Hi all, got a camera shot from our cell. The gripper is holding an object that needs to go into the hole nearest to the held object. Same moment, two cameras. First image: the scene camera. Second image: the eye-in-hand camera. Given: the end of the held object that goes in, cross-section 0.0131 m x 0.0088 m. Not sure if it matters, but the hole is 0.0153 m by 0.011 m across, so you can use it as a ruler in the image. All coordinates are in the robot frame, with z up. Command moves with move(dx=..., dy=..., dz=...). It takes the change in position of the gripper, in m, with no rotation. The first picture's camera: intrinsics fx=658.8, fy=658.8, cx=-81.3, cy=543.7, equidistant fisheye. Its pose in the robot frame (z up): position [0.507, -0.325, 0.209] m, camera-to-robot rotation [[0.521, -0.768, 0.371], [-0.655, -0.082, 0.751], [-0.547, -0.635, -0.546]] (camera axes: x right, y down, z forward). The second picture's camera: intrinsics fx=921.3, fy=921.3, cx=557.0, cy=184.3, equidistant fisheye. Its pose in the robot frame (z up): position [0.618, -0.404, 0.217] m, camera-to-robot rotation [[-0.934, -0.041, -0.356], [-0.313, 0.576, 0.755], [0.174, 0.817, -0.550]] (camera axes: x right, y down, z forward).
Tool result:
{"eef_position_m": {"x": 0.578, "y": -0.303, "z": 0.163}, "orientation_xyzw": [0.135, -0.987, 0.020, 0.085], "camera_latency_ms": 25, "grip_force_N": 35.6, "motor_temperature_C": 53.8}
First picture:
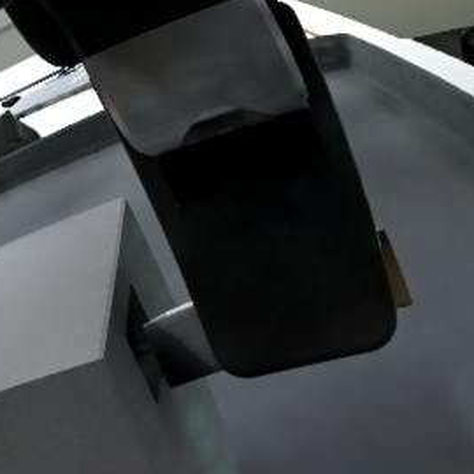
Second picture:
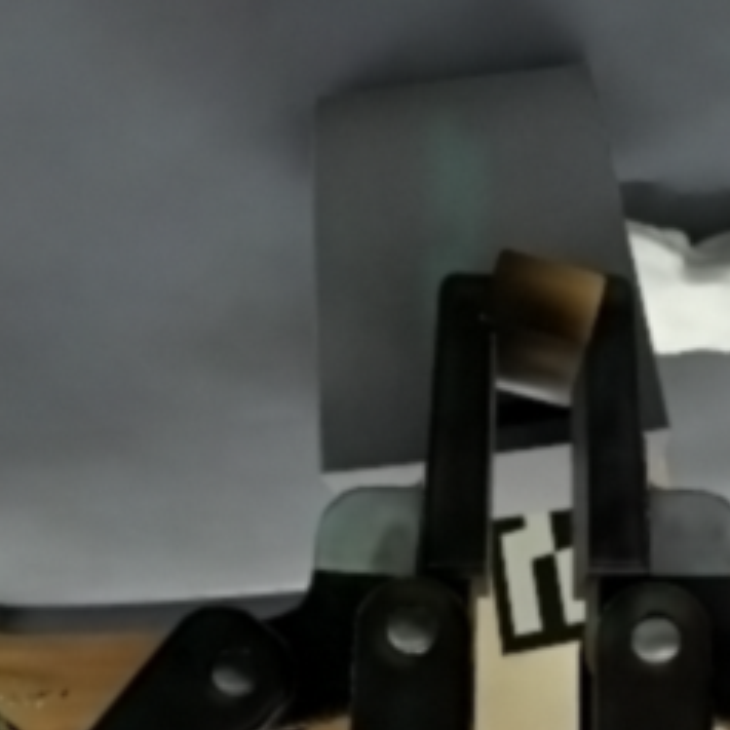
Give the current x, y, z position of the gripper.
{"x": 0.578, "y": -0.303, "z": 0.163}
